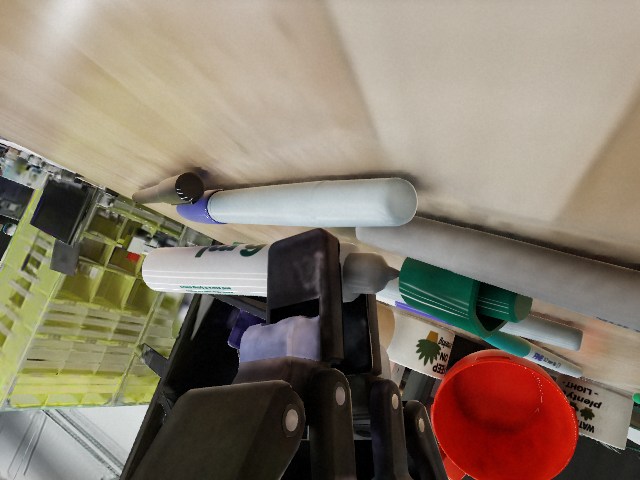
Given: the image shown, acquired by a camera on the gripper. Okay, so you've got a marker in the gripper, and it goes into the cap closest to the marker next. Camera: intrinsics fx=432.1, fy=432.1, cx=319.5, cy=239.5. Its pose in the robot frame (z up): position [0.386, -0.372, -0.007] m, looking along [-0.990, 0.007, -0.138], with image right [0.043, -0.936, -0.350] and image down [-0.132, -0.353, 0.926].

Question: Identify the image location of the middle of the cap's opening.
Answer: (418, 277)
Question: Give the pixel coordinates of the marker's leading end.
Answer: (401, 273)
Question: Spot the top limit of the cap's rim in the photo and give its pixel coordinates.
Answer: (424, 250)
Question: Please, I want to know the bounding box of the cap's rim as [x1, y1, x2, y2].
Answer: [400, 250, 435, 304]
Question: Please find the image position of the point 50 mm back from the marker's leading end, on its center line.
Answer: (263, 271)
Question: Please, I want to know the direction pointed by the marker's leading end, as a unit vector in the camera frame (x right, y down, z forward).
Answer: [0.82, -0.03, -0.57]
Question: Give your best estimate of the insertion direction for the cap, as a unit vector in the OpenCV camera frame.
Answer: [0.61, 0.11, -0.78]
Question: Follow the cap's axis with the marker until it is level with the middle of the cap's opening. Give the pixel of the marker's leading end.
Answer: (418, 277)
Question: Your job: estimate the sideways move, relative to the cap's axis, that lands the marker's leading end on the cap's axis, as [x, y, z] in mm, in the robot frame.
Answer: [0.1, 0.2, 0.0]
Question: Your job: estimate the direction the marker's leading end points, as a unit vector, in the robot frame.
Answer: [0.60, -0.76, -0.24]
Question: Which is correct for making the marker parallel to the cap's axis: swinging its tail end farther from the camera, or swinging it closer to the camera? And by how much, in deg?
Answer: Farther, 16°
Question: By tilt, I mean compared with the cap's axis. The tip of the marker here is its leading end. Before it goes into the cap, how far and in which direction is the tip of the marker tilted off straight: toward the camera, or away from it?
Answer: 16° away from the camera
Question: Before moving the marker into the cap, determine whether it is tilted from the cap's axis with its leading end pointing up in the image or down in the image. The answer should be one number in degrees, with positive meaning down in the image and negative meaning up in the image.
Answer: -11
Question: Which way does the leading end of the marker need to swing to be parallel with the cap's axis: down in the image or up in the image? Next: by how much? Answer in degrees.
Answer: Down, 11°
